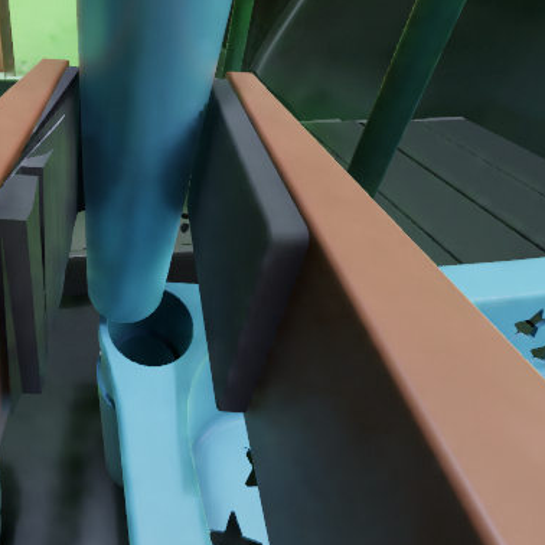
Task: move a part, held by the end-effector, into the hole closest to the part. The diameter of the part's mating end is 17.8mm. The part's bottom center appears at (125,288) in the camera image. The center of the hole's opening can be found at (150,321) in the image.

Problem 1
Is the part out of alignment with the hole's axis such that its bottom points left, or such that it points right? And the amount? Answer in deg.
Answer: left, 1°

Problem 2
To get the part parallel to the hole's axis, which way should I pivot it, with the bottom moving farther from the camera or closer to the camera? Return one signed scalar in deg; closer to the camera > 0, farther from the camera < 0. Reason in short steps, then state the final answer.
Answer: If it were straight, the part would be seen about 38° from end-on
It's seen about 31° from end-on
Its tail end leans 38 - 31 = 7° closer to the camera, so its bottom points farther from the camera
So: 7

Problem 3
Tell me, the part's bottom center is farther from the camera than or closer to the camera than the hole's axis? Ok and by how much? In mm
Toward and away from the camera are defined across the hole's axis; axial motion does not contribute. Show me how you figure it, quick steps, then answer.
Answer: Bottom at (125,288), hole at (150,321)
Gap along the axis ≈ 3.3 mm
Pushed straight in, it lands at (124,297)
Its miss has a component of 20.7 px farther from the camera
Scale that way ≈ 3.83 px/mm
Offset = 20.7 / 3.83 = 5.4 mm
So: farther, 5.4 mm

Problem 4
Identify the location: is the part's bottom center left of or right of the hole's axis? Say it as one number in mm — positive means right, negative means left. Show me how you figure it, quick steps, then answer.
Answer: Bottom at (125,288), hole at (150,321)
Gap along the axis ≈ 3.3 mm
Pushed straight in, it lands at (124,297)
Its miss has a component of 28.4 px left
Scale that way ≈ 4.31 px/mm
Offset = 28.4 / 4.31 = 6.6 mm
So: -6.6
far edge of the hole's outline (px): (153,285)
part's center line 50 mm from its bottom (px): (142,111)
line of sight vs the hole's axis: 34°
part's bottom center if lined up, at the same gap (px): (151,312)
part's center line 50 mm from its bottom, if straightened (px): (141,93)
